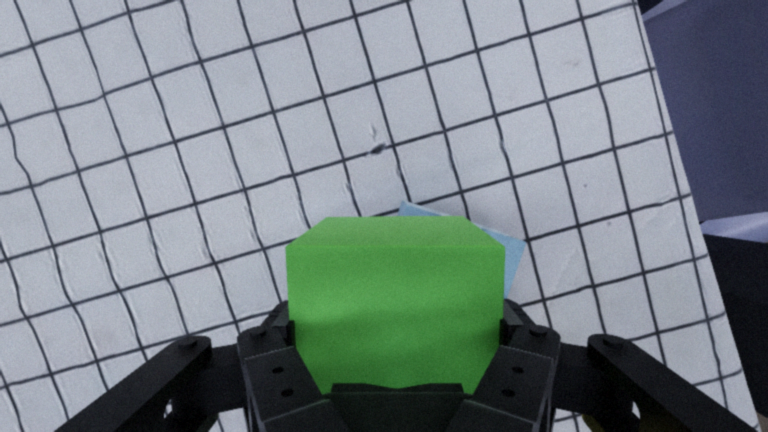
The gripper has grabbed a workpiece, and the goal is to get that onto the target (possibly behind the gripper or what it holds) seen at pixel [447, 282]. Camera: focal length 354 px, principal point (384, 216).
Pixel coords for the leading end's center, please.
(395, 281)
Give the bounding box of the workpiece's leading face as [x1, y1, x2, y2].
[325, 215, 463, 343]
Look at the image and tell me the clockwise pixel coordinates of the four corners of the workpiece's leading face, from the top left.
(325, 216), (463, 215), (461, 343), (330, 343)
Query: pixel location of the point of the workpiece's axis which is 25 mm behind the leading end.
(395, 298)
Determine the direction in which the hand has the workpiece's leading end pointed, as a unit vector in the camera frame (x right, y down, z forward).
[0.03, -0.13, 0.99]
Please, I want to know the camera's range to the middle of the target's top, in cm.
20.4 cm
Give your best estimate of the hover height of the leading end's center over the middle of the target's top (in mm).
9
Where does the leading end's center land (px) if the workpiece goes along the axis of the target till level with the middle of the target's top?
(394, 276)
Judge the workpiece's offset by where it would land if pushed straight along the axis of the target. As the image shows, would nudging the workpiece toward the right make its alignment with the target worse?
No
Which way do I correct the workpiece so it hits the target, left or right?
right
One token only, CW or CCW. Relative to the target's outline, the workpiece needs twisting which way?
CW
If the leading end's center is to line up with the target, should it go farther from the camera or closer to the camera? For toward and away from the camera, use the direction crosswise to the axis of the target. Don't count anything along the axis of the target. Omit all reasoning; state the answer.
Farther
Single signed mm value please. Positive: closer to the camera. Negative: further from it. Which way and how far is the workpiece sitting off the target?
13
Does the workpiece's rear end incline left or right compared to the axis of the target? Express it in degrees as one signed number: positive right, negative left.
-2
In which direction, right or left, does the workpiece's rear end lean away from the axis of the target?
Left
